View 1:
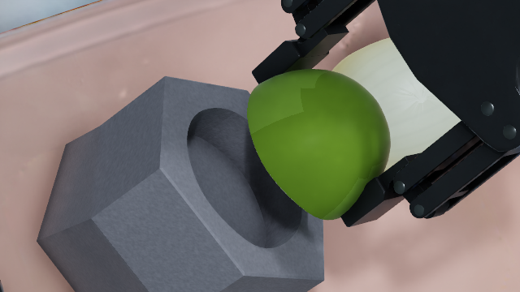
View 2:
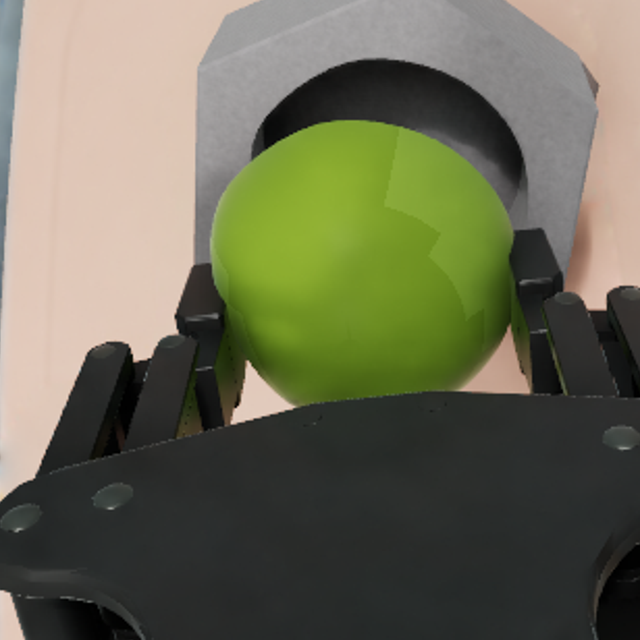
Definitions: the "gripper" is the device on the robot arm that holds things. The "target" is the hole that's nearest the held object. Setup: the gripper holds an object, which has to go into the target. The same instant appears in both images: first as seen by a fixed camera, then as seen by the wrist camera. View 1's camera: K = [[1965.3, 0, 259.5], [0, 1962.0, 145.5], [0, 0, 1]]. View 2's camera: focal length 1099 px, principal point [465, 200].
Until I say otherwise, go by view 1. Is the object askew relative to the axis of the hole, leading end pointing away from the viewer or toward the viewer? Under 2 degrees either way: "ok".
ok

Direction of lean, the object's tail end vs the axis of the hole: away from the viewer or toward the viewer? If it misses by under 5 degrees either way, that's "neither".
neither

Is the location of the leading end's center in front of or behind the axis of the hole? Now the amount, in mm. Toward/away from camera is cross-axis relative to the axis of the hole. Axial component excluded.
0.7 mm behind

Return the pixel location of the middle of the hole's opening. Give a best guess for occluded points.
[246, 177]

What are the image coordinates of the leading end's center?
[305, 150]

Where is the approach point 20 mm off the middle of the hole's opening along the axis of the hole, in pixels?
[288, 147]

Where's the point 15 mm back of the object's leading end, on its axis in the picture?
[337, 127]

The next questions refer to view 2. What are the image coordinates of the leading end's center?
[366, 264]

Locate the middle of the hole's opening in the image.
[389, 194]

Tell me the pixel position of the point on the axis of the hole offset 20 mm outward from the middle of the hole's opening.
[386, 243]

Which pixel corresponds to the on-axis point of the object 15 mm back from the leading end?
[361, 308]

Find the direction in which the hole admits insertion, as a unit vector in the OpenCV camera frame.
[-0.03, -0.45, 0.89]

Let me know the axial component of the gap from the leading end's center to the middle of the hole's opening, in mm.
24.3

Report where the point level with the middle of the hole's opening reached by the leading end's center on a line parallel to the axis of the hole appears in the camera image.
[372, 202]

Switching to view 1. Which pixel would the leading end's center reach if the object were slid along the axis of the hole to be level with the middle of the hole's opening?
[253, 186]
